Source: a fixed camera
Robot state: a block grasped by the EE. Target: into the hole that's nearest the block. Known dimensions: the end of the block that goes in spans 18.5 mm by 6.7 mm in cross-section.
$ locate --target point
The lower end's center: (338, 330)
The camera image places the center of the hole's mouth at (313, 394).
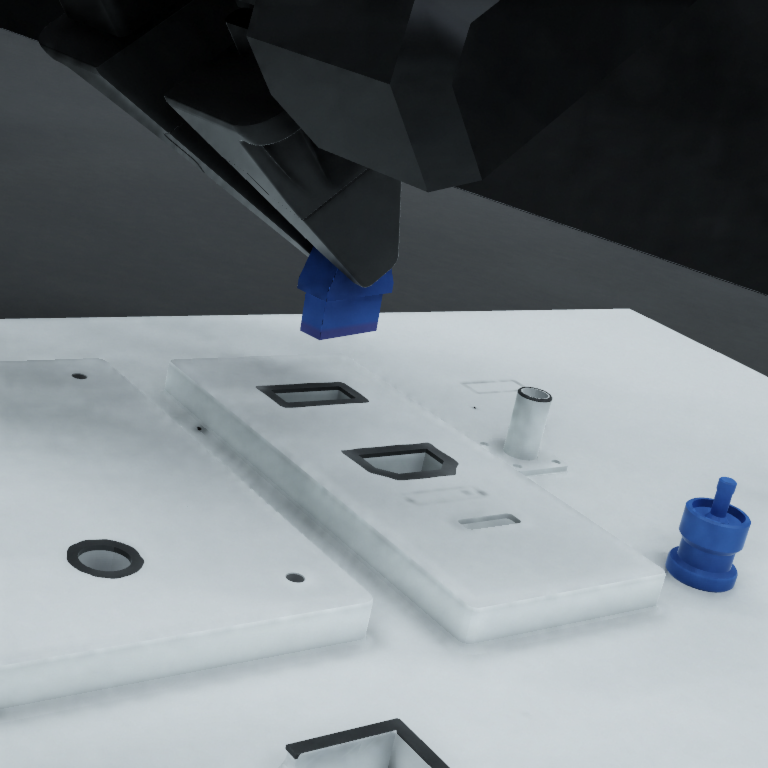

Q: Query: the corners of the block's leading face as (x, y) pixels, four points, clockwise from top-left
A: (299, 330), (356, 321), (376, 330), (319, 340)
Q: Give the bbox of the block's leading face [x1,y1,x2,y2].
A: [299, 321, 376, 340]
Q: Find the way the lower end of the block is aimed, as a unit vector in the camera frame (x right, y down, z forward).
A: [-0.17, 0.92, 0.35]
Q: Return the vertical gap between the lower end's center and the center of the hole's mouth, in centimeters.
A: 1.6 cm
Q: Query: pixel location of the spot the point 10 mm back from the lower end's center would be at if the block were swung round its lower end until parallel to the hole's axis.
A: (347, 289)
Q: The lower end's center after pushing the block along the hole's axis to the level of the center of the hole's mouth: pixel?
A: (325, 395)
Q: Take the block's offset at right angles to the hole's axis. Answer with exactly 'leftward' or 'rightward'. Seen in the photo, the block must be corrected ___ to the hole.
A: leftward
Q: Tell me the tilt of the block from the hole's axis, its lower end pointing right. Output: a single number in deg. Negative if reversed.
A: 2
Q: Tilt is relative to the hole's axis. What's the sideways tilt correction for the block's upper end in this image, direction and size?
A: Right, 2°
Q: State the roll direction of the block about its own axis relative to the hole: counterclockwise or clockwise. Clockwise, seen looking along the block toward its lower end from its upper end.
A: counterclockwise
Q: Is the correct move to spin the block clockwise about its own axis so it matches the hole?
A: yes
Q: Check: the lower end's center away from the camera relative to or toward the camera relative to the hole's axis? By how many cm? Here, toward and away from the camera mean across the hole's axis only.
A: away, 0.1 cm
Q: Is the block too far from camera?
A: Yes
